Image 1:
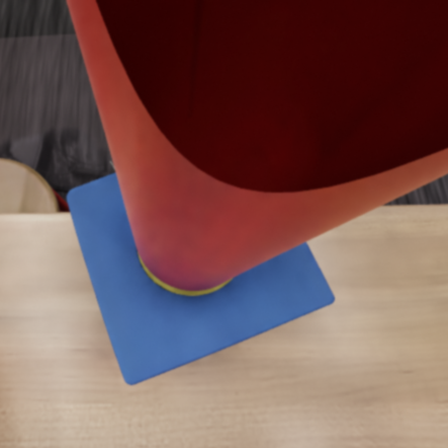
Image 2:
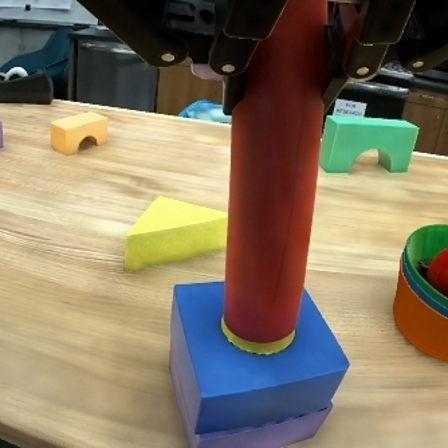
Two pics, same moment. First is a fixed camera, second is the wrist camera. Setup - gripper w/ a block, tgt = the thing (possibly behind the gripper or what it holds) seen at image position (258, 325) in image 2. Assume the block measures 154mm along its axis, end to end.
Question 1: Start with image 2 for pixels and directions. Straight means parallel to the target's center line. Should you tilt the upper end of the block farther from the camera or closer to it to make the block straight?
closer
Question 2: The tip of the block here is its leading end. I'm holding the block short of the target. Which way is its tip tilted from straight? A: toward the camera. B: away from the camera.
A
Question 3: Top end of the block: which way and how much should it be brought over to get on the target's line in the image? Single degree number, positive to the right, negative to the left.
6°
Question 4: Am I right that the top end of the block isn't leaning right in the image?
Yes
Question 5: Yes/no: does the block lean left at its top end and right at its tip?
yes
